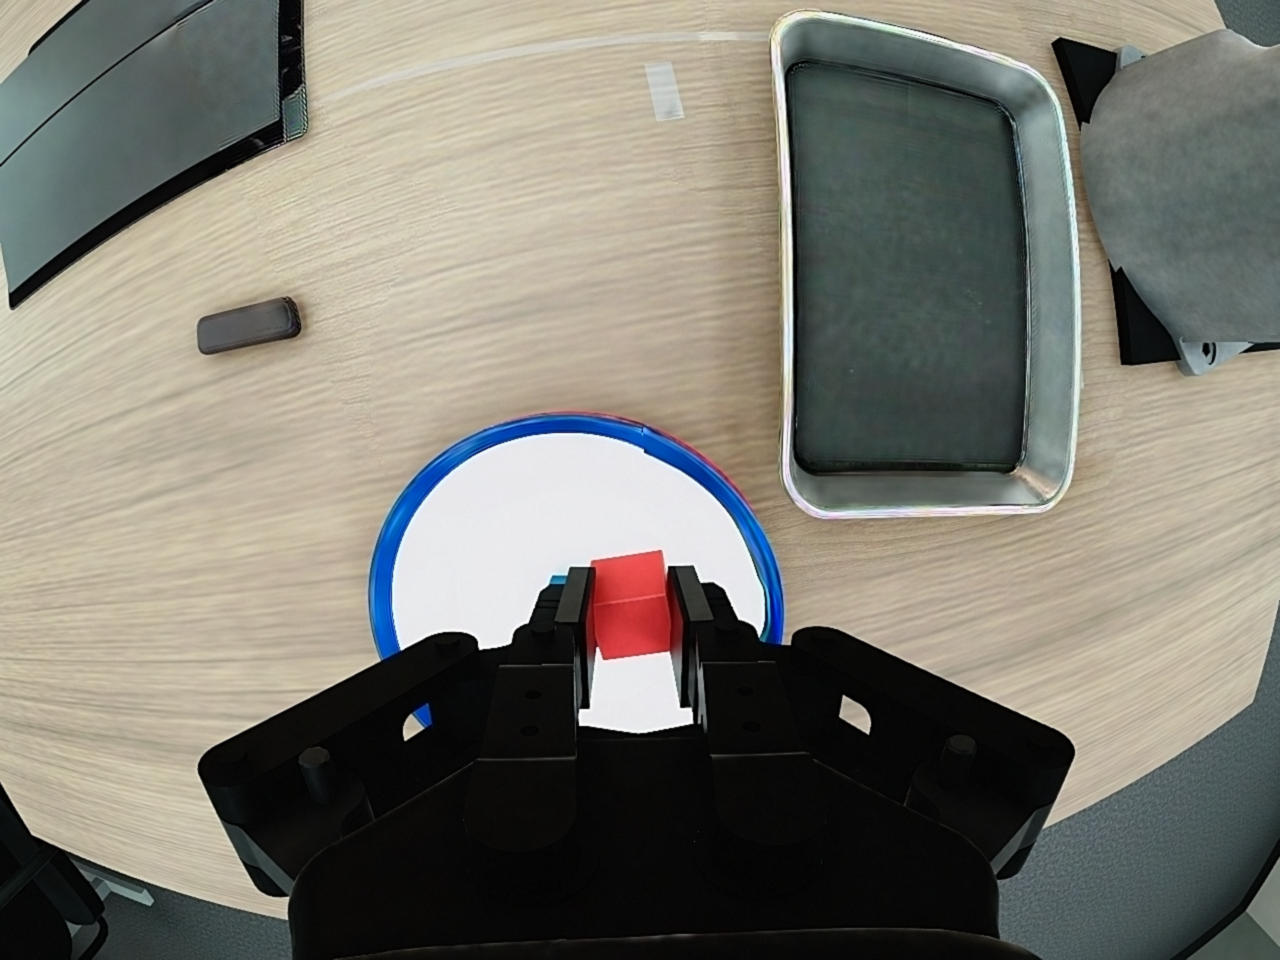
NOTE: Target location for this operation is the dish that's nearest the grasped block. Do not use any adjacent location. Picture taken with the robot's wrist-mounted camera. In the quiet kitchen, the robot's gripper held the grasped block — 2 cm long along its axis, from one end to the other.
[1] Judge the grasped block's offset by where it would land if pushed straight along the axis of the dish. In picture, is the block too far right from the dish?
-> Yes

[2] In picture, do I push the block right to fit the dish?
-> No

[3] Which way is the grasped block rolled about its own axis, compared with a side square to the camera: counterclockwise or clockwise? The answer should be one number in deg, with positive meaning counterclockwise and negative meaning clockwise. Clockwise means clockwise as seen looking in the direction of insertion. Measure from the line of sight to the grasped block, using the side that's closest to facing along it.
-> 10

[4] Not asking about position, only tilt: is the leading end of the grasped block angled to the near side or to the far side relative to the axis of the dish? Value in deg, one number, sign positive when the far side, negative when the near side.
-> -16

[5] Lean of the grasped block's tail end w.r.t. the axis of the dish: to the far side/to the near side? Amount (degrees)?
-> Far side, 16 degrees

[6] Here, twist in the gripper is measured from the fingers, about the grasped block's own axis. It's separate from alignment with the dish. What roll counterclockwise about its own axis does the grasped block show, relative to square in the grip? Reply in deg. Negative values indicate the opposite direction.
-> 10

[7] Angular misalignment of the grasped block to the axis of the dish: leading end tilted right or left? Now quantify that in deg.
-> Left, 2 degrees

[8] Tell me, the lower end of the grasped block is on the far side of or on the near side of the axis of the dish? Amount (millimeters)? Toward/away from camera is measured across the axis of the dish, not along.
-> Near side, 27.7 mm

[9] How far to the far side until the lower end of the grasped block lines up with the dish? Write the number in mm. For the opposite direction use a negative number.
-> 27.7

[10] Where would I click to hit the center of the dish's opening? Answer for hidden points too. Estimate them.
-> (570, 633)

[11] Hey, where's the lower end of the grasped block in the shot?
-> (632, 582)

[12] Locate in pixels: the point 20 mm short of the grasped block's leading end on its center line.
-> (632, 628)

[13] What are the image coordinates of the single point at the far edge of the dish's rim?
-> (554, 790)

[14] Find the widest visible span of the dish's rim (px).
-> 408 px

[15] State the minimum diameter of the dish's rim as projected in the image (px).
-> 366 px

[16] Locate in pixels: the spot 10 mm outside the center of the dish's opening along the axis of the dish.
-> (566, 647)

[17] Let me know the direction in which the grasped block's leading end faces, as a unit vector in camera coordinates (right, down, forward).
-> [-0.02, -0.45, 0.89]

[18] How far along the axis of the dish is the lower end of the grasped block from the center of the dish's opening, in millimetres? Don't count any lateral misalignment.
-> 17.7 mm

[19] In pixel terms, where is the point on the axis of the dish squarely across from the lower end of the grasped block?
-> (564, 658)

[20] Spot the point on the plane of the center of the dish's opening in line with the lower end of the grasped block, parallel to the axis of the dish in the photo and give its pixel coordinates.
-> (632, 562)

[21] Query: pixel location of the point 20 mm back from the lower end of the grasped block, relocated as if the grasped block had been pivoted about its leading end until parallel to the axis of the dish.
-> (632, 610)
